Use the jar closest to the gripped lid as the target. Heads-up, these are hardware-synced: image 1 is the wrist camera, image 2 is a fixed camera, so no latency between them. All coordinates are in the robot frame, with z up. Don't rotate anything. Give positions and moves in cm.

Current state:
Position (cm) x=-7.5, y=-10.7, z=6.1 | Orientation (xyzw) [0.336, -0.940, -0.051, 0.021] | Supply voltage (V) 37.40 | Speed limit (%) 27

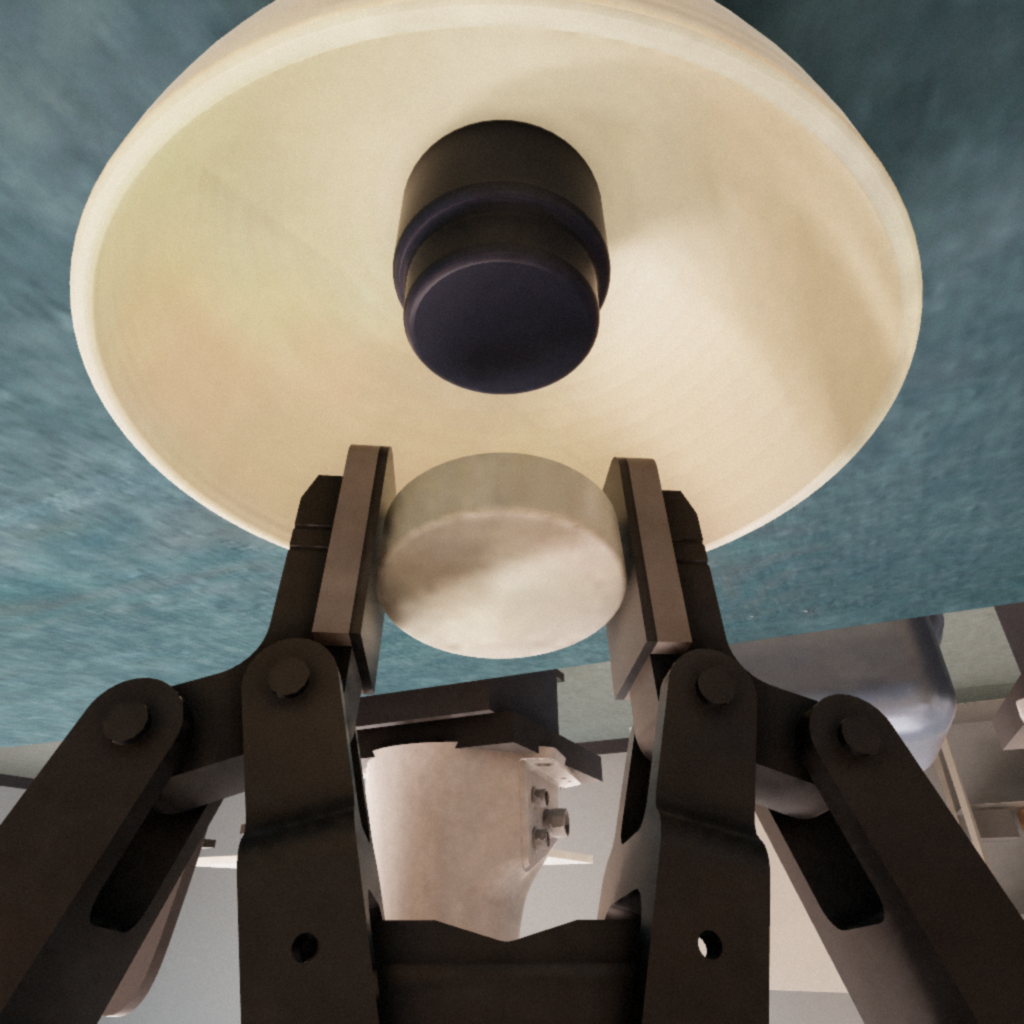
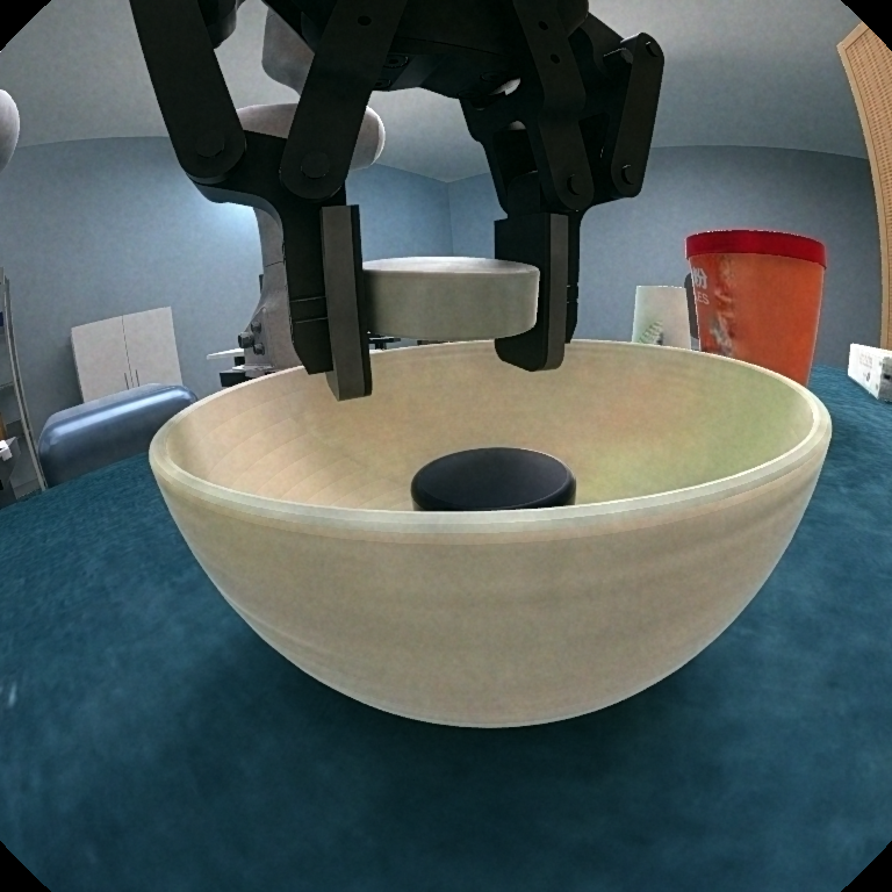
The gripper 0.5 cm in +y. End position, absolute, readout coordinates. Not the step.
x=-7.5, y=-10.2, z=6.1
